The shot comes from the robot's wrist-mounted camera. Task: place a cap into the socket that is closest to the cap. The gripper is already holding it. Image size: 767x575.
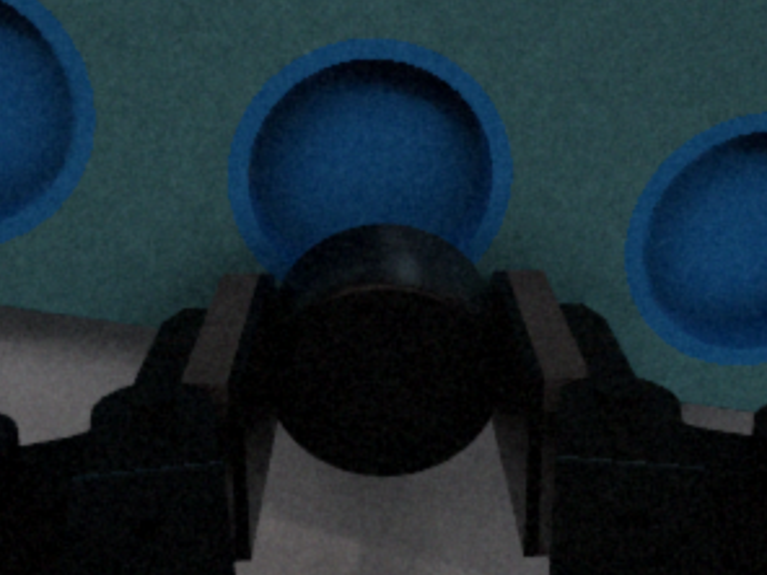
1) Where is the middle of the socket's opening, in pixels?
(371, 180)

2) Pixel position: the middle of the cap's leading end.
(383, 321)

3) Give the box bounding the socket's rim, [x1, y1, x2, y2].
[248, 59, 492, 292]

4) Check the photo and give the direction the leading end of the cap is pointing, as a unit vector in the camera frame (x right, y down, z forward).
[-0.03, -0.42, 0.91]

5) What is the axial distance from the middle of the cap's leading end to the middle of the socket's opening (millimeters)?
4.0 mm

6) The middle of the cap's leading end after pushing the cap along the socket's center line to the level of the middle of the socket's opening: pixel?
(380, 310)

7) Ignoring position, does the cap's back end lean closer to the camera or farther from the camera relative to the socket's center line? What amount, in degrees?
Farther, 4°

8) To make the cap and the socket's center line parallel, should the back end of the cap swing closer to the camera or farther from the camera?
Closer

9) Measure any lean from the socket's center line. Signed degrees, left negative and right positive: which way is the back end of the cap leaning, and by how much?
-4°

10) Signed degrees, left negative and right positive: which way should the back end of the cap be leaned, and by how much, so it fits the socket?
+4°

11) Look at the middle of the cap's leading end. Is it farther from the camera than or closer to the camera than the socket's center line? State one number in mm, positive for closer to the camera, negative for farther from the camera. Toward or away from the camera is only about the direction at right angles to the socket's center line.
-19.5

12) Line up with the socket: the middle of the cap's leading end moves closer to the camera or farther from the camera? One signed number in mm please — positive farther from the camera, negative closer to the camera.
-19.5
